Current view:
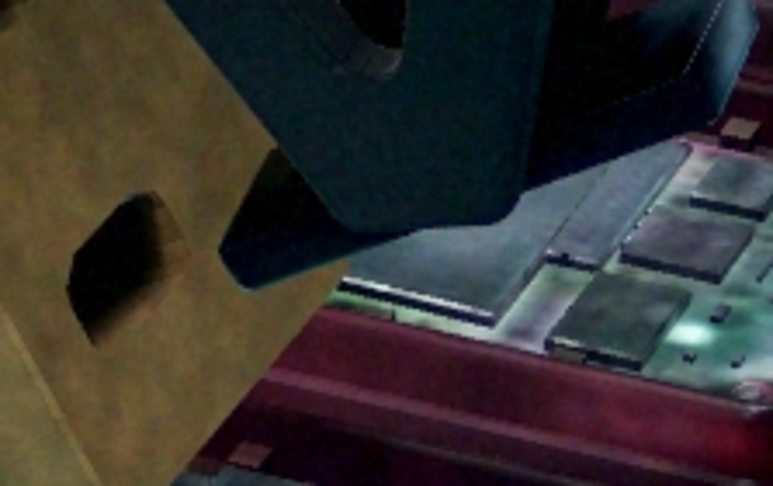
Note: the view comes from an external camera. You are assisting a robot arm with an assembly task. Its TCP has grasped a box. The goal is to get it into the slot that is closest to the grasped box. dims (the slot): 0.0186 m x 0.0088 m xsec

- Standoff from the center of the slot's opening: 13 mm
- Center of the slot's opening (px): (126, 268)
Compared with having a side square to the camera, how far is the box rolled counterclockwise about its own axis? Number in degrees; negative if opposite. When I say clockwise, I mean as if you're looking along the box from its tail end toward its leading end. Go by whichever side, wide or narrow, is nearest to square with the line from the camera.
24.2
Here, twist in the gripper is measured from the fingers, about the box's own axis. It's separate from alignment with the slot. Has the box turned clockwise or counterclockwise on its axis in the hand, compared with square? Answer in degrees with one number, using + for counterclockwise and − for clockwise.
6.9
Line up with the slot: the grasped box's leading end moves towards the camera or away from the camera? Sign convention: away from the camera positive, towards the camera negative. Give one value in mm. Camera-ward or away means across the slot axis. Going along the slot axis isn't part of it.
0
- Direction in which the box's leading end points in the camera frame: [-0.80, 0.29, 0.52]
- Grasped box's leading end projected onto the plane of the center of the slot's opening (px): (124, 265)
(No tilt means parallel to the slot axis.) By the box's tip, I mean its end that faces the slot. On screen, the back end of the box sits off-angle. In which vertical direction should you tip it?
Down
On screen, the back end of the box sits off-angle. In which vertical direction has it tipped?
Up
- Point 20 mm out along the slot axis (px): (320, 205)
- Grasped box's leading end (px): (250, 224)
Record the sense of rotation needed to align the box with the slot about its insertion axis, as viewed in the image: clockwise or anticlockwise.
clockwise
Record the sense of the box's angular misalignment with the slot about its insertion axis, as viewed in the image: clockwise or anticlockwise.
anticlockwise
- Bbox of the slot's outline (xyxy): [68, 191, 188, 356]
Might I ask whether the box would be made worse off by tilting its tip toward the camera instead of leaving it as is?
Yes
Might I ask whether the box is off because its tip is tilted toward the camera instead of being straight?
Yes
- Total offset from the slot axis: 0 mm
